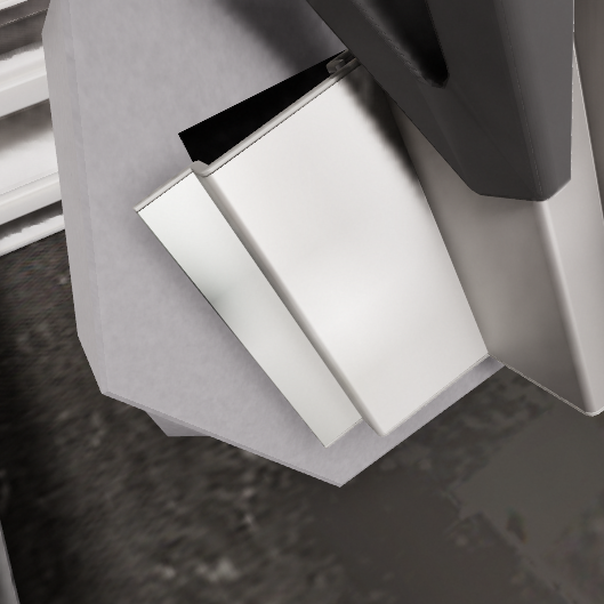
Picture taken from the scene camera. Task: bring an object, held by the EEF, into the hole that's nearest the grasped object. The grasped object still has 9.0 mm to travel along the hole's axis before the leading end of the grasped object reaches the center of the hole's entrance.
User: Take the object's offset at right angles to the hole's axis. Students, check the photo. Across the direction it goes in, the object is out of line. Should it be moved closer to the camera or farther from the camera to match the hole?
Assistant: Farther
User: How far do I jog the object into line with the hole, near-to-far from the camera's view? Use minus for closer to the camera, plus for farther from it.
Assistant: +7 mm
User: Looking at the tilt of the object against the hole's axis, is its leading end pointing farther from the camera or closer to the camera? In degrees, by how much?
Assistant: 4° farther
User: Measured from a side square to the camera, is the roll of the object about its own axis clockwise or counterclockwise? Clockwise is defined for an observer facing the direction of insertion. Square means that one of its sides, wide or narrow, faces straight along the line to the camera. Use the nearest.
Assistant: clockwise
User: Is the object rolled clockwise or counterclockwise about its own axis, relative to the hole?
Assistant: counterclockwise
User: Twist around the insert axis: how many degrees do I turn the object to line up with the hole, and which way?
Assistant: 8°, clockwise
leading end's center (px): x=351, y=269
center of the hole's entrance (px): x=365, y=235
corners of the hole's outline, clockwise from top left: x=177, y=133, x=418, y=13, x=485, y=300, x=322, y=412
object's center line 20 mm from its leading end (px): x=404, y=301
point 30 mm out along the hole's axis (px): x=463, y=255
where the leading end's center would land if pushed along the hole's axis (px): x=328, y=262
